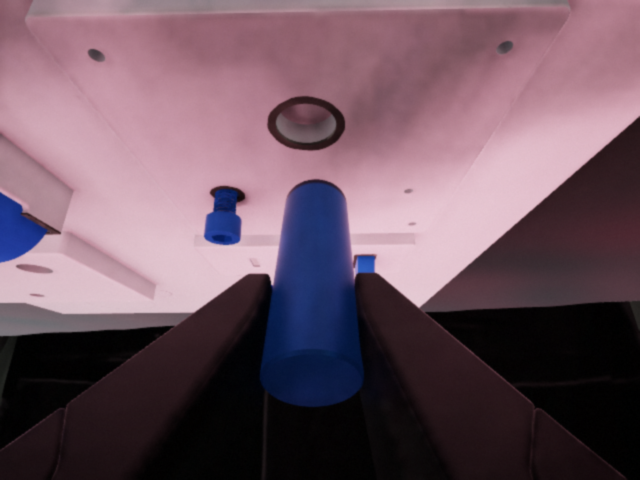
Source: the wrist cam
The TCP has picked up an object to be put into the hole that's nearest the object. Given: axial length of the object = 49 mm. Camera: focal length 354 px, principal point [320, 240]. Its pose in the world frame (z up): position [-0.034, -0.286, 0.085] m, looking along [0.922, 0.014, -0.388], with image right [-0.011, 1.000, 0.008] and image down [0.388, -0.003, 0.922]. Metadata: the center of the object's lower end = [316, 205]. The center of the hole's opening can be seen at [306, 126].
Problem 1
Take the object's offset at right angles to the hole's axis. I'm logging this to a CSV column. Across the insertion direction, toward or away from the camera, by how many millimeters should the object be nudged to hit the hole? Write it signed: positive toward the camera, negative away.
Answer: 2
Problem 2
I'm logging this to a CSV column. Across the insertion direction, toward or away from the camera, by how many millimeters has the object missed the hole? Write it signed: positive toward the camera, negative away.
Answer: -2
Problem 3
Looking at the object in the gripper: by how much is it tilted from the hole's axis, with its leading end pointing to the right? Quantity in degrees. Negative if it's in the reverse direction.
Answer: 1
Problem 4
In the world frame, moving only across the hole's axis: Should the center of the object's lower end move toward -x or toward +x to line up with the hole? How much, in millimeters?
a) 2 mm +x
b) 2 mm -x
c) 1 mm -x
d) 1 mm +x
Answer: b
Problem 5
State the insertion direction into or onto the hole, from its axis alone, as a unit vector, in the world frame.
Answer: [0.00, 0.00, -1.00]
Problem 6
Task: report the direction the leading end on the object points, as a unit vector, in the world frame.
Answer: [0.48, 0.01, -0.88]
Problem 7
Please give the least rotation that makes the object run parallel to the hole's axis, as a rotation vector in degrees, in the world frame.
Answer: [-1, 29, 0]
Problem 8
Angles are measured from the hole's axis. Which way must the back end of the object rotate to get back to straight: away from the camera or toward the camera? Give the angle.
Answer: Away from the camera, 29°
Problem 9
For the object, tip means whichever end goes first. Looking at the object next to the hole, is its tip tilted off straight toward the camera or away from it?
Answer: Its tip is tilted off away from the camera.
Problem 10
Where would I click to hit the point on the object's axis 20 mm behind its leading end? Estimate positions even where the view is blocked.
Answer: [315, 256]
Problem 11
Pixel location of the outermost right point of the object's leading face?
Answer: [346, 206]
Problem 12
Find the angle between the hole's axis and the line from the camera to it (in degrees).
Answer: 49
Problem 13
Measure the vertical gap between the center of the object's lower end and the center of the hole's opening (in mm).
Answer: 24
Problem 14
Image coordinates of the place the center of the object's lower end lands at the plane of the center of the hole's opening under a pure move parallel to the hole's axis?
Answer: [315, 130]
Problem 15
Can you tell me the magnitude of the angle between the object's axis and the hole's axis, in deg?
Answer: 29
